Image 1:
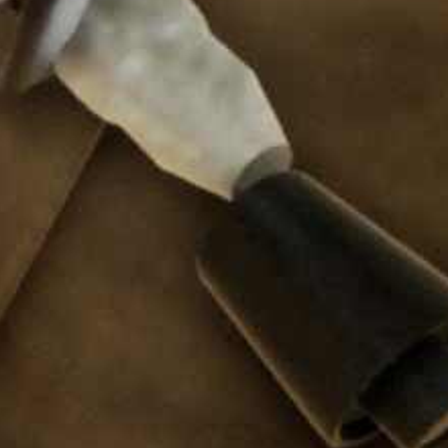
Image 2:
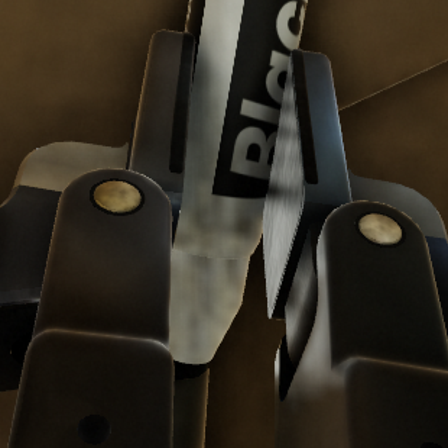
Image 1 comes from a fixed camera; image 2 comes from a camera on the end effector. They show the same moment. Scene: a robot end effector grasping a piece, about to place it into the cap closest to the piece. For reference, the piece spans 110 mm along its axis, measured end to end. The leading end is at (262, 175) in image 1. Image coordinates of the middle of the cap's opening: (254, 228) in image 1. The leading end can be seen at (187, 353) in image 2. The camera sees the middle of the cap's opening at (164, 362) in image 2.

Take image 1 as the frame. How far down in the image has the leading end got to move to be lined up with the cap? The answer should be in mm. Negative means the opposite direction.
4.5
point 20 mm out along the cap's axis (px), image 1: (143, 119)
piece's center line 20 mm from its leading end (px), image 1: (153, 69)
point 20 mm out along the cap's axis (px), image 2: (181, 247)
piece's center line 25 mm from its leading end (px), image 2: (213, 206)
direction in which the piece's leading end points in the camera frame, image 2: [-0.17, 0.97, 0.17]
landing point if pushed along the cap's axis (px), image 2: (185, 372)
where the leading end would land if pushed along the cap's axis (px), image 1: (282, 193)
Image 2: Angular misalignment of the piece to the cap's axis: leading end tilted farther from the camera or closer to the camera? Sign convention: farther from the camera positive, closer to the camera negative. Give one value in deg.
1
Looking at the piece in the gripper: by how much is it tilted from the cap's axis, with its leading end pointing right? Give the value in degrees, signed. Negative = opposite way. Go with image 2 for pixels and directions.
-1
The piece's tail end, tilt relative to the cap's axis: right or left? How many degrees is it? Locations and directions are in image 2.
1° right
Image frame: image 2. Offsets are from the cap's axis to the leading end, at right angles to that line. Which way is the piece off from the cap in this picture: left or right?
right
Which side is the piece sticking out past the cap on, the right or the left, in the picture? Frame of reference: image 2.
right
